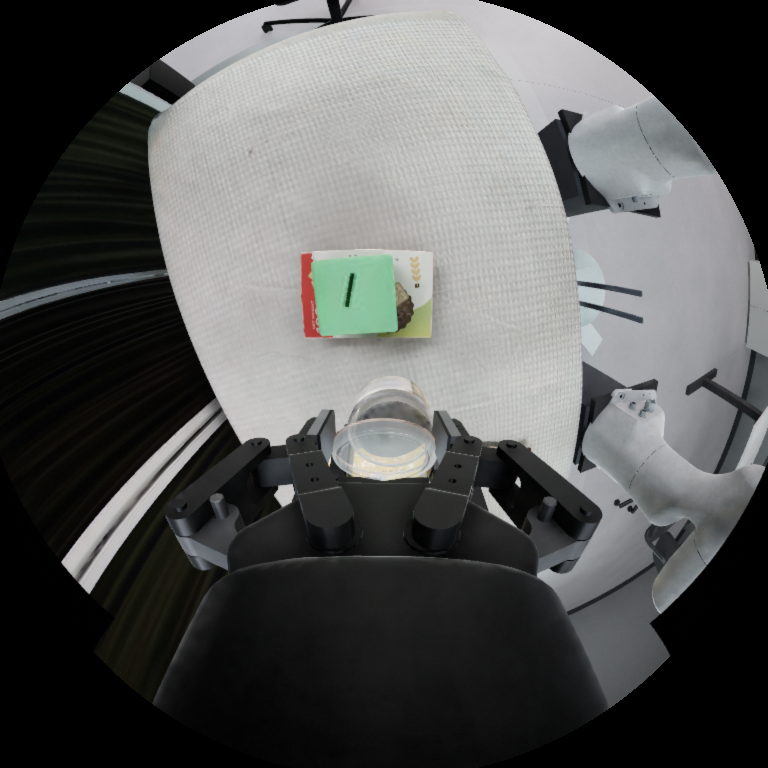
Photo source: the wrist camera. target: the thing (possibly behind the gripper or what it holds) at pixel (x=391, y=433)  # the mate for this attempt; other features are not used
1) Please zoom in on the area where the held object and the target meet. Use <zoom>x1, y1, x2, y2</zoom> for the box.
<zoom>250, 360, 450, 560</zoom>
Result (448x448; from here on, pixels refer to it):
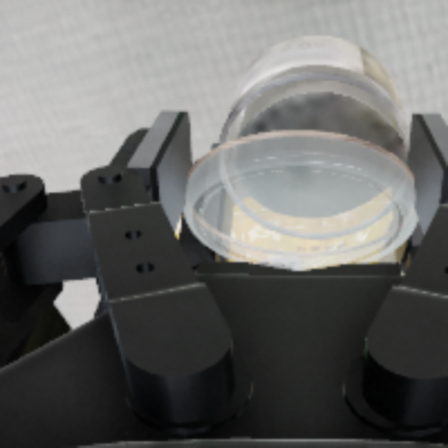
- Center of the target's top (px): (316, 164)
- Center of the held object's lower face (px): (301, 201)
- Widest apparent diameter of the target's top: 199 px
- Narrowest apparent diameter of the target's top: 167 px
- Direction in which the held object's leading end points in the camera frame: [0.02, -0.70, 0.71]
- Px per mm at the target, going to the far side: 2.8
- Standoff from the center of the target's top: 18.3 mm
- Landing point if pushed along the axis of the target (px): (302, 164)
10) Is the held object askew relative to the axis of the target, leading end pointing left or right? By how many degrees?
Right, 1°
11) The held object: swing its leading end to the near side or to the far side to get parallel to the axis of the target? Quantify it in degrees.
Far side, 22°
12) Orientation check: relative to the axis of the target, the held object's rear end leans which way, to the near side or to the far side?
Far side
